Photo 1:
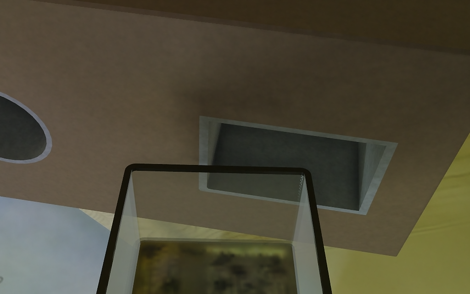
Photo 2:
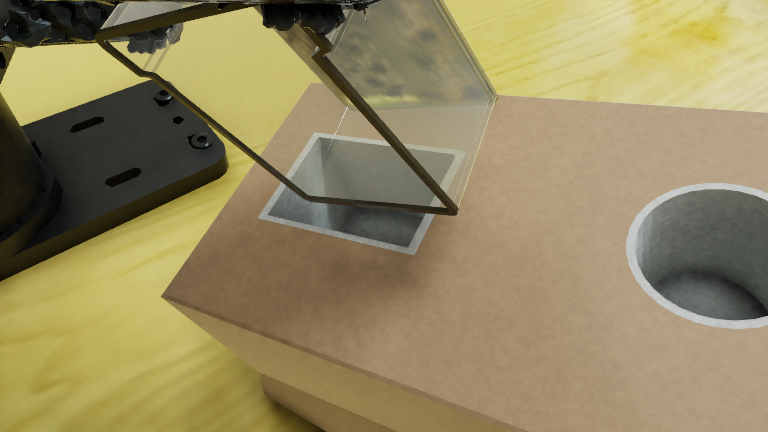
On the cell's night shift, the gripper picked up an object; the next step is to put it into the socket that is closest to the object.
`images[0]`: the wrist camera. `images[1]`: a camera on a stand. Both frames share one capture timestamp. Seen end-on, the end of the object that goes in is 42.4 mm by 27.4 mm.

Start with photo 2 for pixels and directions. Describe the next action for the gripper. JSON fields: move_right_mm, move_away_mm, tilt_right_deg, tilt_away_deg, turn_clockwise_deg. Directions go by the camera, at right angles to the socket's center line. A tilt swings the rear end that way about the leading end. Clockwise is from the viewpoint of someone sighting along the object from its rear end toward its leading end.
{"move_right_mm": -11.9, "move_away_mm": 11.6, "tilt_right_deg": 13, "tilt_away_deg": 1, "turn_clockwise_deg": 1}

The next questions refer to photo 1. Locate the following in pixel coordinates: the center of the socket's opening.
(288, 169)

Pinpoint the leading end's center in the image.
(216, 205)

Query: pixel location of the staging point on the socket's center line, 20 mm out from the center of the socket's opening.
(281, 235)

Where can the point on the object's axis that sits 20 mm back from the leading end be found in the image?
(214, 273)

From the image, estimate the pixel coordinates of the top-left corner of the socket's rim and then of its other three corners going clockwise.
(206, 120), (386, 145), (359, 211), (207, 188)

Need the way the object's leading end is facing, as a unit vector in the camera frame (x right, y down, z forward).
[-0.01, -0.65, 0.76]

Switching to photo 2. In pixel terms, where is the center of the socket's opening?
(358, 185)

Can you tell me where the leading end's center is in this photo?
(399, 155)

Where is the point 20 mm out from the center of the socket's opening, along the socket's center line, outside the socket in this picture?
(327, 130)

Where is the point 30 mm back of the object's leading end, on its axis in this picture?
(318, 66)

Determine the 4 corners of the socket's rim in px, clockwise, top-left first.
(318, 136), (455, 154), (409, 248), (267, 215)

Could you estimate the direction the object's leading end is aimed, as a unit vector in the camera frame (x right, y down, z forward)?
[0.51, 0.46, 0.73]

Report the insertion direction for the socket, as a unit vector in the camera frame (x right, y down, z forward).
[0.32, 0.59, 0.74]

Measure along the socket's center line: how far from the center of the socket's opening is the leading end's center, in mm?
13.8 mm

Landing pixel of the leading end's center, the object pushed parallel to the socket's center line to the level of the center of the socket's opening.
(416, 193)

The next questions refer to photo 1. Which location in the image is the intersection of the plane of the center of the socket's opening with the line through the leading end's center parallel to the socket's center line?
(225, 161)
